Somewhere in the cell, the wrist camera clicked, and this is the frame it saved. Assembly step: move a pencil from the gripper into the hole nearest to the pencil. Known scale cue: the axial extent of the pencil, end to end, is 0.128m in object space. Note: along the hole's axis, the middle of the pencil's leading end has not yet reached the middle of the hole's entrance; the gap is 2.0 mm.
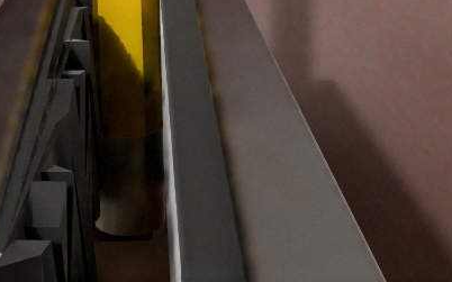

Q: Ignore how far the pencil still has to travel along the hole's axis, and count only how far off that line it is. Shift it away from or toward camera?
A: Away
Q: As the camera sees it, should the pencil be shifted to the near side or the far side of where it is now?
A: the far side
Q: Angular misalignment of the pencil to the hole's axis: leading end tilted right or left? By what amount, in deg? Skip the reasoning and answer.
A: 0°
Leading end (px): (130, 220)
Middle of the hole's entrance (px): (126, 221)
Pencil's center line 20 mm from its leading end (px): (122, 28)
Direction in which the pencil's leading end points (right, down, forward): [0.03, 0.98, 0.21]
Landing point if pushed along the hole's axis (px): (130, 238)
